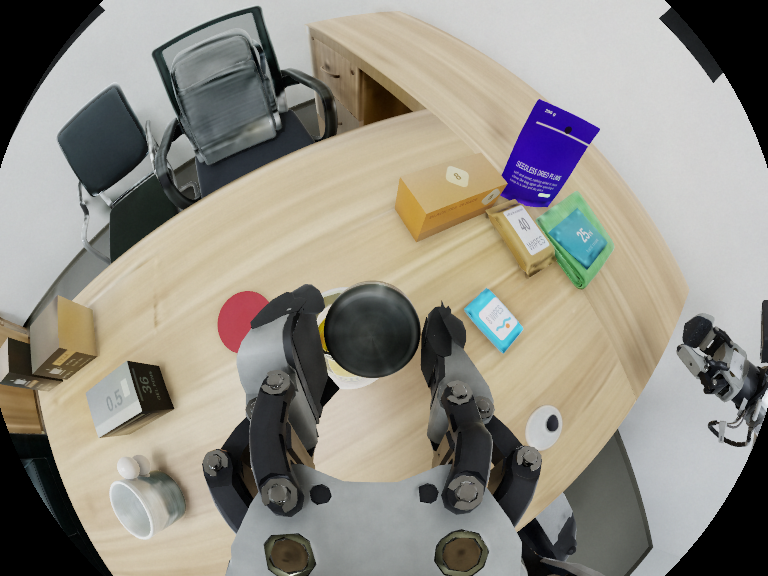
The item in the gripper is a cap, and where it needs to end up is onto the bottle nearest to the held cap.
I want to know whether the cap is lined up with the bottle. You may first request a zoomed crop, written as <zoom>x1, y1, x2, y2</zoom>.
<zoom>290, 240, 500, 450</zoom>
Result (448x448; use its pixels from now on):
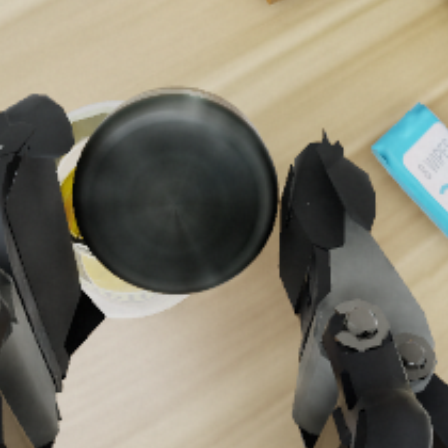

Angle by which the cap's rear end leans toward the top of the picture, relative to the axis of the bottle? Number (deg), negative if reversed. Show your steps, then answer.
Leading end at (177, 179)
10 mm back along its center line: (175, 191)
If it were straight, that would be at (178, 169)
The difference has a component of 20.4 px toward the bottom of the picture
At about 4.78 px/mm, that's 20.4 / 4.78 = 4.3 mm
Its rear end leans asin(4.3 / 10) = 25° that way, so its leading end points toward the top of the picture
So: -25

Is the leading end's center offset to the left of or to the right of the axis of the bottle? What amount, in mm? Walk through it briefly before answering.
Leading end at (177, 179), bottle at (107, 176)
Gap along the axis ≈ 11.2 mm
Pushed straight on, it lands at (175, 188)
Its miss has a component of 68.9 px right
Scale that way ≈ 4.16 px/mm
Offset = 68.9 / 4.16 = 16.6 mm
So: Right, 16.6 mm

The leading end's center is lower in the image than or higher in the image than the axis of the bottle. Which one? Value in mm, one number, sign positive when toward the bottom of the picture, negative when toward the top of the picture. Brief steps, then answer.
Leading end at (177, 179), bottle at (107, 176)
Gap along the axis ≈ 11.2 mm
Pushed straight on, it lands at (175, 188)
Its miss has a component of 10.0 px toward the bottom of the picture
Scale that way ≈ 4.08 px/mm
Offset = 10.0 / 4.08 = 2.5 mm
So: 2.5

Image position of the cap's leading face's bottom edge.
(177, 265)
